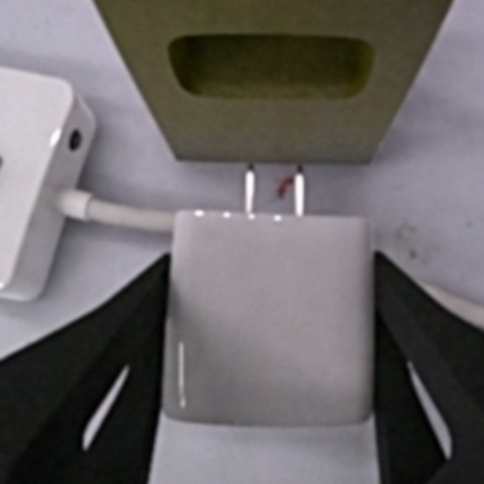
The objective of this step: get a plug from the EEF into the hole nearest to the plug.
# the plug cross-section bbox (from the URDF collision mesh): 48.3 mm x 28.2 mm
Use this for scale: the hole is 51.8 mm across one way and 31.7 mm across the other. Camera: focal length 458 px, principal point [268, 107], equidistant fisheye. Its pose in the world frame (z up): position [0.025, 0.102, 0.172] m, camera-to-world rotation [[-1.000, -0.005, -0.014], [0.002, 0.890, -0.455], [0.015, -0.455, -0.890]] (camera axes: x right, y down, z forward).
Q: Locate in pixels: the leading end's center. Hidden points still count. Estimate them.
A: [274, 166]
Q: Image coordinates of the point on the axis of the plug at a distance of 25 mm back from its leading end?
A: [271, 260]
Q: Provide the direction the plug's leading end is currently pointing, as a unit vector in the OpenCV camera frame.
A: [0.03, -0.90, 0.44]
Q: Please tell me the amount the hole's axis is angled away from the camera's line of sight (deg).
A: 58
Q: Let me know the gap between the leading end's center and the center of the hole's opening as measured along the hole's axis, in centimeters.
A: 2.1
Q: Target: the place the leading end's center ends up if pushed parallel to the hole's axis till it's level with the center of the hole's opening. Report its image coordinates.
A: [276, 96]
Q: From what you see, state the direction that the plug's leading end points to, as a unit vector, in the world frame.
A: [-0.04, -1.00, 0.01]
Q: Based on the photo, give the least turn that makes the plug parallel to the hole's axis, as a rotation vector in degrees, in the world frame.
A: [1, 0, 0]
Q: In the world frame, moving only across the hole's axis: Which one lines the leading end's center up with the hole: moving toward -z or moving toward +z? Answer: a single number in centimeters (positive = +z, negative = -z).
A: 1.4
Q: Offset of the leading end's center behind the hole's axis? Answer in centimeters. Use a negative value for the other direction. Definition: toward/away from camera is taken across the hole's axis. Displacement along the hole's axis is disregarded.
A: 1.4
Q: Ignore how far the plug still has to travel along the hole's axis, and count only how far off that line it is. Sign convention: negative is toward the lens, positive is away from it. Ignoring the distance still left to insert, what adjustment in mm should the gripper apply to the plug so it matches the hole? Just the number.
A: -14
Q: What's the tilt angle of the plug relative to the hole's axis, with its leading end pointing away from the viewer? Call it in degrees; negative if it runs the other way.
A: -1
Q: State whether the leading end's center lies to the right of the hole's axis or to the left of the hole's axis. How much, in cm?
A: 0.2 cm right
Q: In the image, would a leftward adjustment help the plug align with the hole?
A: Yes
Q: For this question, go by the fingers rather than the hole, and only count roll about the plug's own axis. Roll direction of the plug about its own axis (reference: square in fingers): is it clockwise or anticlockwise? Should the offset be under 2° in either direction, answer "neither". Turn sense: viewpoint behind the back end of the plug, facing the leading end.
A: clockwise
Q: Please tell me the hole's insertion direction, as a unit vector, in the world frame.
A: [-0.03, -1.00, 0.00]
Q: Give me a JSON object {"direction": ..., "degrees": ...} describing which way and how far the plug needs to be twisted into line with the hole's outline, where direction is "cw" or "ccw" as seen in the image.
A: {"direction": "ccw", "degrees": 4}
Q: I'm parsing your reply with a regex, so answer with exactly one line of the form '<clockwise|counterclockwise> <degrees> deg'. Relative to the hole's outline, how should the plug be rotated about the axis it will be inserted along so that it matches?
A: counterclockwise 4 deg
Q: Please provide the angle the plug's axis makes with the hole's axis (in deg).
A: 1
